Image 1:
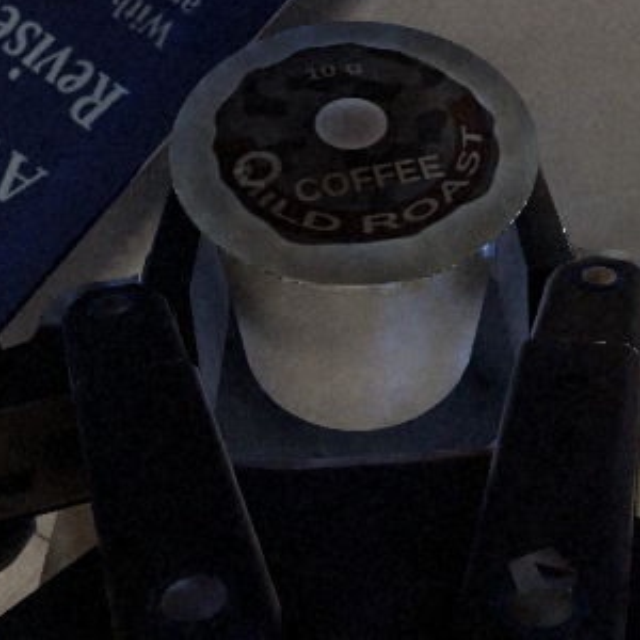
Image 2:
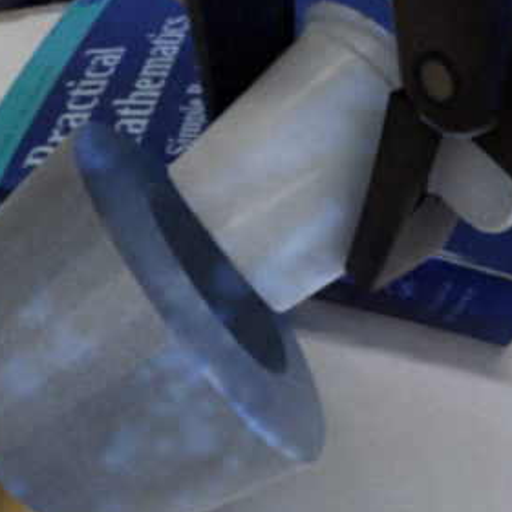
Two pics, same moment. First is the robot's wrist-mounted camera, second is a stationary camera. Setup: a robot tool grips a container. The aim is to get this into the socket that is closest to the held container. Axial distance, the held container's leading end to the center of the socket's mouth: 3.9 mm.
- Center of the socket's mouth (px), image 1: [393, 346]
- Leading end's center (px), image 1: [358, 335]
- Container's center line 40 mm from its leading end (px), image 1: [355, 167]
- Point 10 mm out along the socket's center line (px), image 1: [397, 312]
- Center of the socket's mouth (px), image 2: [224, 273]
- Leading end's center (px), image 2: [225, 239]
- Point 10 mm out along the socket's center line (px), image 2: [263, 245]
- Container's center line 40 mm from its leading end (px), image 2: [371, 121]
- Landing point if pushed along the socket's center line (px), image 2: [211, 250]
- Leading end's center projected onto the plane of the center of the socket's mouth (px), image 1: [357, 348]

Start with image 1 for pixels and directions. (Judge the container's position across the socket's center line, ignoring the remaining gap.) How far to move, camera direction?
1.1 mm away from the camera.

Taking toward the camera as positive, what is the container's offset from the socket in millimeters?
1.1 mm

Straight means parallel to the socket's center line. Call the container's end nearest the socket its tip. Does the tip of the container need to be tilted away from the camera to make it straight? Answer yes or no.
yes

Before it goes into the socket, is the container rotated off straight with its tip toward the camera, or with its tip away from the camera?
It's rotated with its tip toward the camera.

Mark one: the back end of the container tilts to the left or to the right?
left

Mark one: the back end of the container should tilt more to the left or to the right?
right

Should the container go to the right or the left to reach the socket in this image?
The right

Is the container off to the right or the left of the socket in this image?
The left

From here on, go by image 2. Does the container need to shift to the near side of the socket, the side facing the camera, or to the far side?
near

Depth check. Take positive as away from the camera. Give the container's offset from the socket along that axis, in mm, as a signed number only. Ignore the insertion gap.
+2.6

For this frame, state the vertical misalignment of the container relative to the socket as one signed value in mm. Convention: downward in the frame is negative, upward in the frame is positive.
+5.4 mm

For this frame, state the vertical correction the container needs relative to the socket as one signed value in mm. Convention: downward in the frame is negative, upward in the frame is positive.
-5.4 mm
